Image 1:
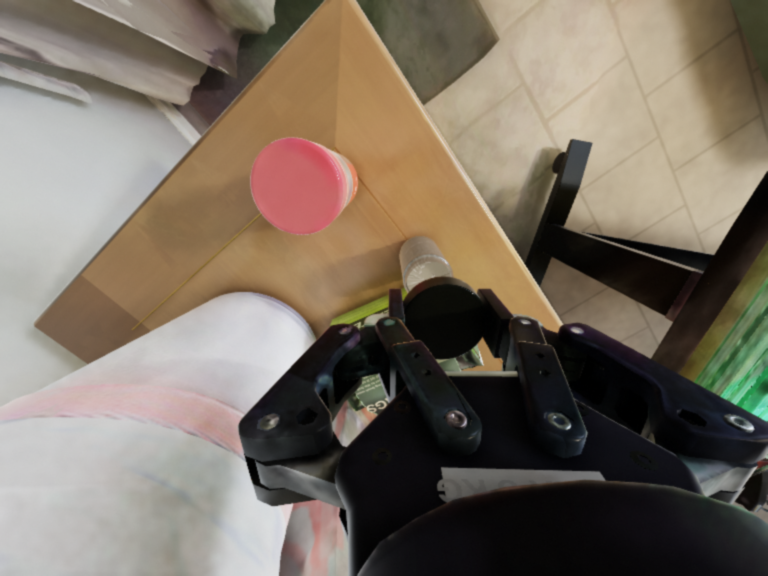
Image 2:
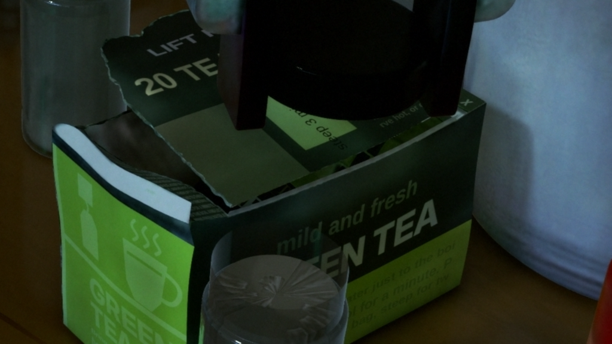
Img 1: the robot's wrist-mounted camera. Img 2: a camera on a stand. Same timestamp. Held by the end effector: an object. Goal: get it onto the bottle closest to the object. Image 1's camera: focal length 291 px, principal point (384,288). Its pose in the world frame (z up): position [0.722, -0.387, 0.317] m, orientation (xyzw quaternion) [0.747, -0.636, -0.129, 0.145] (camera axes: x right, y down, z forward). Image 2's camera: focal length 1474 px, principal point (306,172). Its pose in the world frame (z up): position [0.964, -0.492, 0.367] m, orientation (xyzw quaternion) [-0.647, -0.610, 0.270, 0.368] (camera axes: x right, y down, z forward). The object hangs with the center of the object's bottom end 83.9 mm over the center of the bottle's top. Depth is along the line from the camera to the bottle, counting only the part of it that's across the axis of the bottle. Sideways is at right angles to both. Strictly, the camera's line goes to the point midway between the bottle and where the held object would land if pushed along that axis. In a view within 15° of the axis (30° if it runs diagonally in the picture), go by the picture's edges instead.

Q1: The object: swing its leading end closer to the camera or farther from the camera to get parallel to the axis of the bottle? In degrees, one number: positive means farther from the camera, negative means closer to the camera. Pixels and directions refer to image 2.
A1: 0

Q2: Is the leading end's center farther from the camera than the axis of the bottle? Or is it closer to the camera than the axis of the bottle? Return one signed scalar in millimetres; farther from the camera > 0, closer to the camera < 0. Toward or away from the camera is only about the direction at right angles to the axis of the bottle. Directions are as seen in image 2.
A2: -9.1

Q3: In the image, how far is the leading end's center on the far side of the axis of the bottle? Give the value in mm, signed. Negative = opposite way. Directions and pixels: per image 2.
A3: -9.1

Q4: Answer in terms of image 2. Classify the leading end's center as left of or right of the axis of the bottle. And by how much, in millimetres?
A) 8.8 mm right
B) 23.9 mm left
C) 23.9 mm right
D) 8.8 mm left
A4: A

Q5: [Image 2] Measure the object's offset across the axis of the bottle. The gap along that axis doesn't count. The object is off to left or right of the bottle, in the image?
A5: Right

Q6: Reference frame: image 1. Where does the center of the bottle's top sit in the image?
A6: (428,280)

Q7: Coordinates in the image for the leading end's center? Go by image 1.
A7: (440,313)

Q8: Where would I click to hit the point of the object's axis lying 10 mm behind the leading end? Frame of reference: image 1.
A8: (443,322)

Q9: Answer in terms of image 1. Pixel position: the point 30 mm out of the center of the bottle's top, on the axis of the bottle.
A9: (433,294)

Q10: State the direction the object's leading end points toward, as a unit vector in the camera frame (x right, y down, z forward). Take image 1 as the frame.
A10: [0.01, -0.39, 0.92]

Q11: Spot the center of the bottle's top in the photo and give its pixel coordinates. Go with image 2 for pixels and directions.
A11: (276,295)

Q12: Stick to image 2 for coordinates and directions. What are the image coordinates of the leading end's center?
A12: (337,71)

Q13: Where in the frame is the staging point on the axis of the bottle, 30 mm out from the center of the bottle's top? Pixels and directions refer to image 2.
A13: (286,213)

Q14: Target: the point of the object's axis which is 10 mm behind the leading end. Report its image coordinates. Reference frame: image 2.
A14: (342,37)

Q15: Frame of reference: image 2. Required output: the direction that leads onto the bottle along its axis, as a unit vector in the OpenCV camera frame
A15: [-0.10, 0.81, 0.58]

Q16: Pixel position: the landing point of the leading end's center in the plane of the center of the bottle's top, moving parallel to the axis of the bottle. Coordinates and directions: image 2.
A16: (304,319)

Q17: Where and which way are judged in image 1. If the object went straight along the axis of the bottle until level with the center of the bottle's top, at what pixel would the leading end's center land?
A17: (422,266)

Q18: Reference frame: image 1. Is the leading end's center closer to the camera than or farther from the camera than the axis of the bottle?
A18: closer

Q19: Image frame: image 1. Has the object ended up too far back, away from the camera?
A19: No
